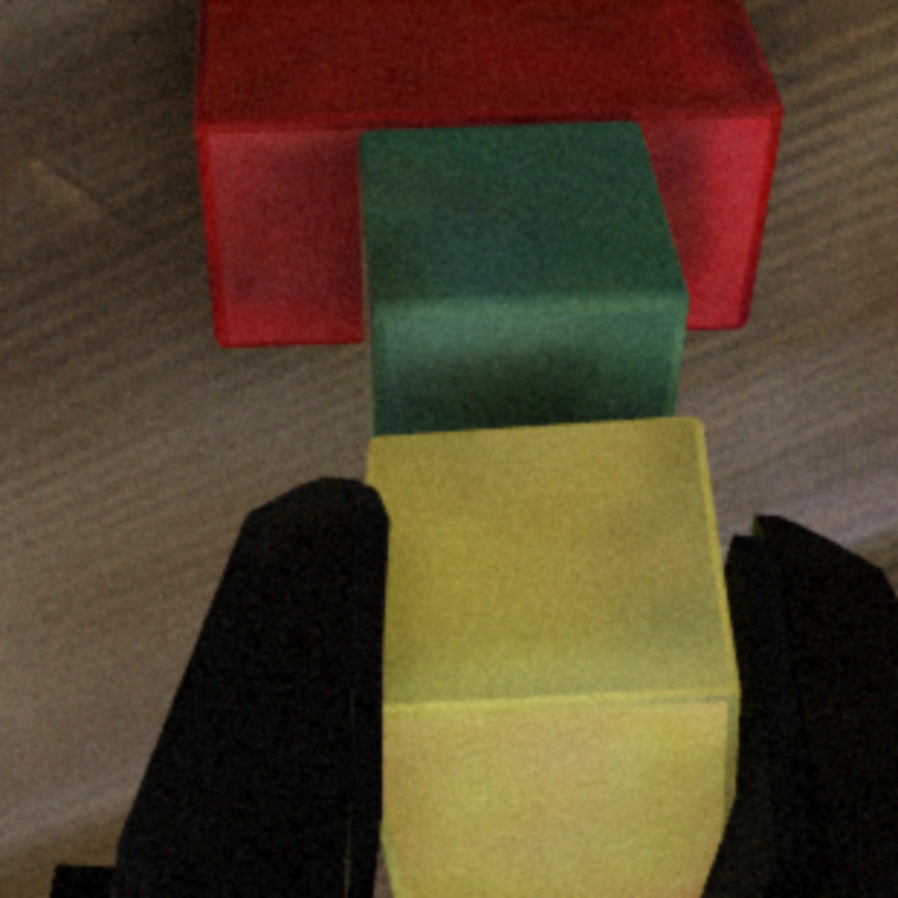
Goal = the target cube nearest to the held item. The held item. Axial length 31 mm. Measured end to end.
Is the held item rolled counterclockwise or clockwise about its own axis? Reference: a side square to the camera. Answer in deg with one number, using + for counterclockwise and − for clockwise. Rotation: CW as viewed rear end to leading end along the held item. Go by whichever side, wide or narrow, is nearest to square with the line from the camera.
1

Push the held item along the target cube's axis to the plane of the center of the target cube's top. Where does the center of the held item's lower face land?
[527, 452]

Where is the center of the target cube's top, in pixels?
[526, 426]

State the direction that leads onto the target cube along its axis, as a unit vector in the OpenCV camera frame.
[-0.07, -0.71, 0.70]

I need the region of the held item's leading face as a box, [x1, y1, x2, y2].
[366, 411, 701, 648]

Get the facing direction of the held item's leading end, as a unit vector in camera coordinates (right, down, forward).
[0.01, -0.73, 0.68]

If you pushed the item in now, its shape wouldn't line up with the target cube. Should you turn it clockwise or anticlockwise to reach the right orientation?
Turn it clockwise.

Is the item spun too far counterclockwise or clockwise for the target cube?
Counterclockwise

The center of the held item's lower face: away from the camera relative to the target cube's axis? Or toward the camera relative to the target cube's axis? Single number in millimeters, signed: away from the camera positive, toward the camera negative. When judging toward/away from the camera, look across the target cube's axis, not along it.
3.3

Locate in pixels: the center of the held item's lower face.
[541, 538]

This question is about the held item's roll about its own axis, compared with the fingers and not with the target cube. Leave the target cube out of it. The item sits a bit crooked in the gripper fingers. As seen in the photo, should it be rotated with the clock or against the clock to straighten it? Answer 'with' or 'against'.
with

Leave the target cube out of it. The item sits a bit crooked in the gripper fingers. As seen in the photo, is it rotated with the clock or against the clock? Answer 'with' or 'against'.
against

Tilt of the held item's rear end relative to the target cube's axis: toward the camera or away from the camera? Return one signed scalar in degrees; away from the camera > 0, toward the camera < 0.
1

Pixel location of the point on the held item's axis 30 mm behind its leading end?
[554, 808]

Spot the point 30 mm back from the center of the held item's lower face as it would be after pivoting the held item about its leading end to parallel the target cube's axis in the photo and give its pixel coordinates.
[584, 802]

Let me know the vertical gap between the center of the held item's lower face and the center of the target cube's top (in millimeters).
11.7 mm

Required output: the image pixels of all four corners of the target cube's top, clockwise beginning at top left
[369, 309], [694, 295], [663, 529], [376, 543]

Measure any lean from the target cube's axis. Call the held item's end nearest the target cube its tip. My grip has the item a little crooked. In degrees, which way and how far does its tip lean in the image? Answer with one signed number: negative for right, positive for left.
-5°

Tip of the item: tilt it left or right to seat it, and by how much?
Left by 5°

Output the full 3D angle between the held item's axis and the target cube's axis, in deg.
5°
